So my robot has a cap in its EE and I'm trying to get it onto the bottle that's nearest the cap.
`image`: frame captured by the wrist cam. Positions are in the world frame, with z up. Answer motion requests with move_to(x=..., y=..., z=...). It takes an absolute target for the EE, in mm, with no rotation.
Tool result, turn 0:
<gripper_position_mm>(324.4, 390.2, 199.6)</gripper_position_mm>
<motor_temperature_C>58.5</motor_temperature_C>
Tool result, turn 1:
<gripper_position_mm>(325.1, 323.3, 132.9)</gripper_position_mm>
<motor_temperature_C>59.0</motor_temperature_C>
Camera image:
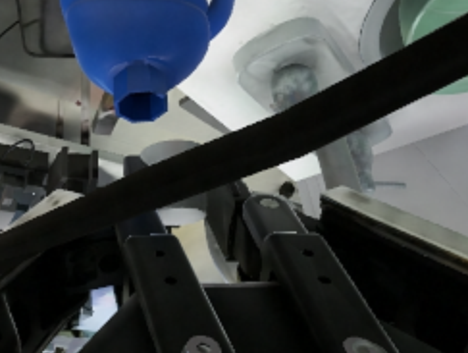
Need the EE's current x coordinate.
325.1
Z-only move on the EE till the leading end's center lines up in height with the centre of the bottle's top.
move_to(x=325.1, y=323.3, z=120.0)
